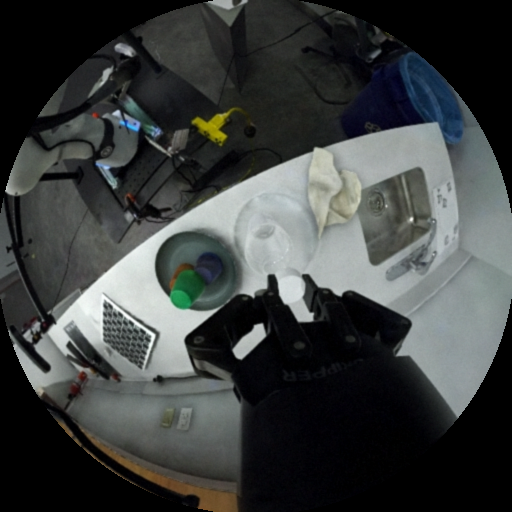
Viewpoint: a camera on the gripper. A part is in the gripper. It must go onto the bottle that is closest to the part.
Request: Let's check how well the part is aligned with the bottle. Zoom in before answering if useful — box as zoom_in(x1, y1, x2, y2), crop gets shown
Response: zoom_in(220, 210, 320, 310)
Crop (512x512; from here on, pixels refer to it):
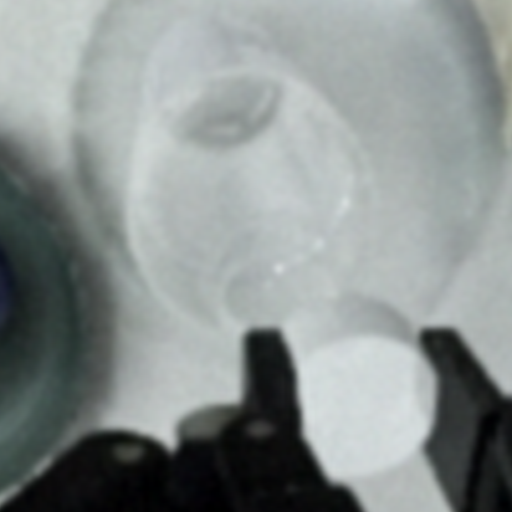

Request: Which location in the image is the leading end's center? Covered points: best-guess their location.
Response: (344,363)

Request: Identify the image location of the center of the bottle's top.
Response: (271,279)

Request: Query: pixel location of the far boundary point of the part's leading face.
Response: (362,424)

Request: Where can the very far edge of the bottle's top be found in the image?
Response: (291,340)

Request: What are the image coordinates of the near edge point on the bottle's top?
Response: (249,215)

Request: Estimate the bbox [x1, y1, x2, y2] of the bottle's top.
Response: [199, 211, 341, 344]

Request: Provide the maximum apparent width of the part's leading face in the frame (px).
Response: 153 px

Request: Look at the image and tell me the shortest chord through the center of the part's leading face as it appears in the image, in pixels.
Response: 131 px

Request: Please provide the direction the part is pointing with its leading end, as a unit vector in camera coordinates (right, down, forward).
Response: [-0.01, -0.35, 0.94]

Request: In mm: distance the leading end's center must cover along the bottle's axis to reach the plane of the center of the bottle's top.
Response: Can't tell exactly at this size: about 31 to 53 mm. A closer look would settle it.

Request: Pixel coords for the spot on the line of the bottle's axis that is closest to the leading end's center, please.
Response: (291,357)

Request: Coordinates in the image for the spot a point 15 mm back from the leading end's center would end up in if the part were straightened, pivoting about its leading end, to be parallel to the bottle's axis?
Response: (358,402)

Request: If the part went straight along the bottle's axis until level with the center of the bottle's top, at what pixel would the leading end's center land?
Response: (314,285)

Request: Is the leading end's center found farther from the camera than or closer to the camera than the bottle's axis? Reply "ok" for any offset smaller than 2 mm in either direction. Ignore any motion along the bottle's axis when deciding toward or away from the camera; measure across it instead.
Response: Farther
